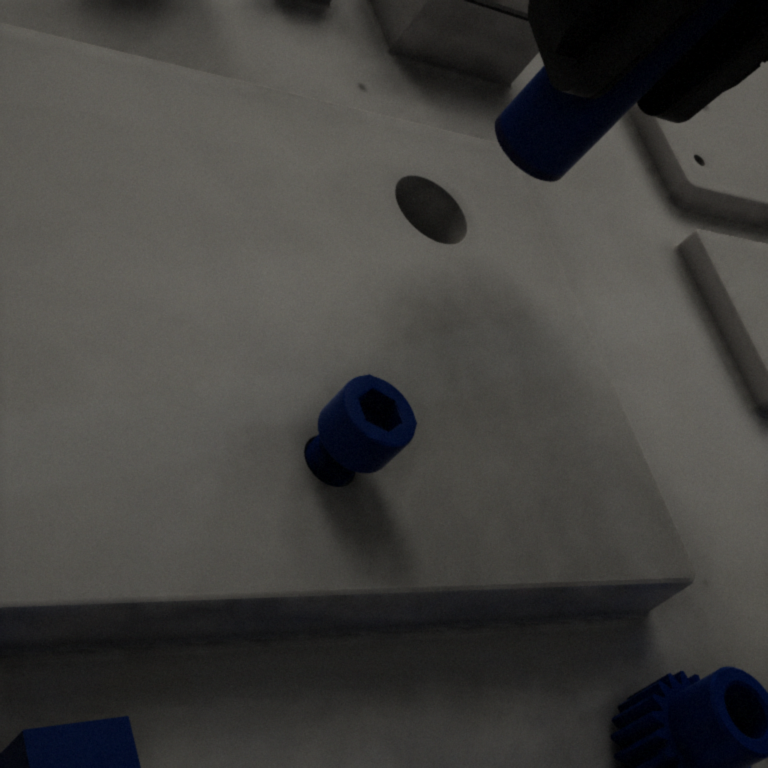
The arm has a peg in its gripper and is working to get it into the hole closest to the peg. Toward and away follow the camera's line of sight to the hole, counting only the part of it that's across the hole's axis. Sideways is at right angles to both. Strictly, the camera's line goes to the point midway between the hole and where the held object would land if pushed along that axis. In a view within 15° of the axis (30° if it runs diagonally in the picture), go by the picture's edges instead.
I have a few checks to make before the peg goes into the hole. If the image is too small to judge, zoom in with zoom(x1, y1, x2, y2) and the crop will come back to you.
zoom(350, 0, 700, 350)
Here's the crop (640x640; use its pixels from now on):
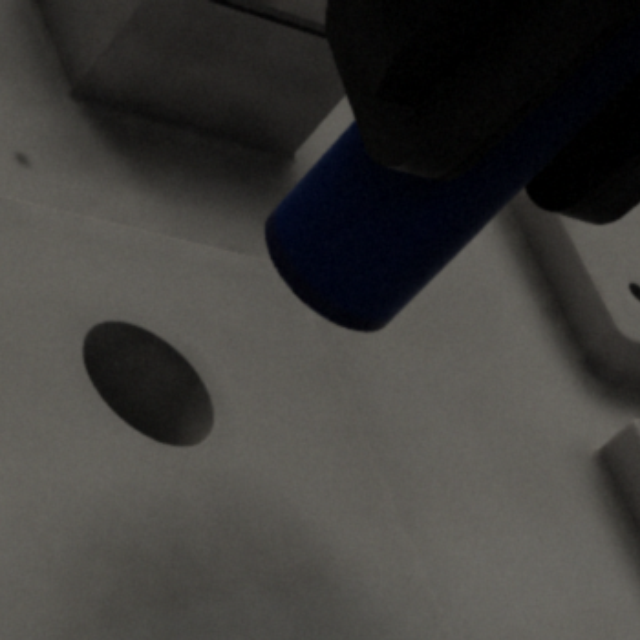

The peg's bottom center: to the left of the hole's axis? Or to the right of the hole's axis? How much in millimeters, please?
5.7 mm right

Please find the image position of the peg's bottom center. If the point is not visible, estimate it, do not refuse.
(326, 271)

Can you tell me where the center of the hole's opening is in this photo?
(149, 383)

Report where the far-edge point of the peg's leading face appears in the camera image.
(352, 241)

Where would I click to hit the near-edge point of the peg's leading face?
(299, 302)

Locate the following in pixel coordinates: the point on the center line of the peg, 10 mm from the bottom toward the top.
(389, 205)

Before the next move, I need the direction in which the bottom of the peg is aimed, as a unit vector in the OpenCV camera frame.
[-0.54, 0.53, 0.66]

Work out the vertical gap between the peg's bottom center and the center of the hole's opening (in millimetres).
24.2

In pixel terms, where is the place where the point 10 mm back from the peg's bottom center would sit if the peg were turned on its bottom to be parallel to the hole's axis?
(389, 204)

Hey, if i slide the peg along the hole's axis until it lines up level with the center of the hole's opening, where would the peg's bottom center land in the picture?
(188, 420)
